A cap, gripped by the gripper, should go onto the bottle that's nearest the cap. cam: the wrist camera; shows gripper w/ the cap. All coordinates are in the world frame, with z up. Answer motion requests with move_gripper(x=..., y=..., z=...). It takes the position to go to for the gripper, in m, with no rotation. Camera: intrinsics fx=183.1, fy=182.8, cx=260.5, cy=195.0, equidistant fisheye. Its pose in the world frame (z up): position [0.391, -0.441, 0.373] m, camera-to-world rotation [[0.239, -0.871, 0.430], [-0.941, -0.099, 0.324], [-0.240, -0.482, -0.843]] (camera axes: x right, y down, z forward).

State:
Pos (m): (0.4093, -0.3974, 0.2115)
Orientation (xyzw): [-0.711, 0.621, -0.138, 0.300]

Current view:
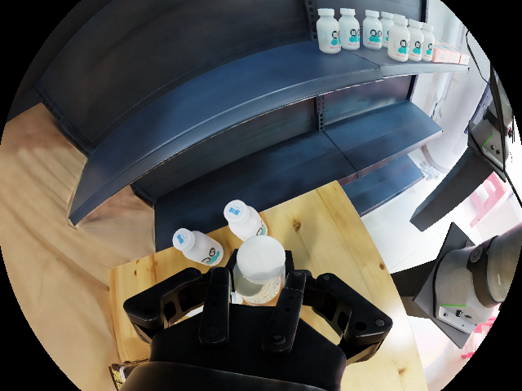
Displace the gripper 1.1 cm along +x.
move_gripper(x=0.4203, y=-0.3974, z=0.2115)

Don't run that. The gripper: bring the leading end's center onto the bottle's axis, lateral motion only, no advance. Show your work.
Now at (0.4093, -0.3974, 0.2115)
Move by (-0.0180, 0.0114, 0.0000)
x: 0.4093 - 0.0180 = 0.3913
y: -0.3974 + 0.0114 = -0.3860
z: 0.2115 + 0.0000 = 0.2115
Answer: move_gripper(x=0.3913, y=-0.3860, z=0.2115)
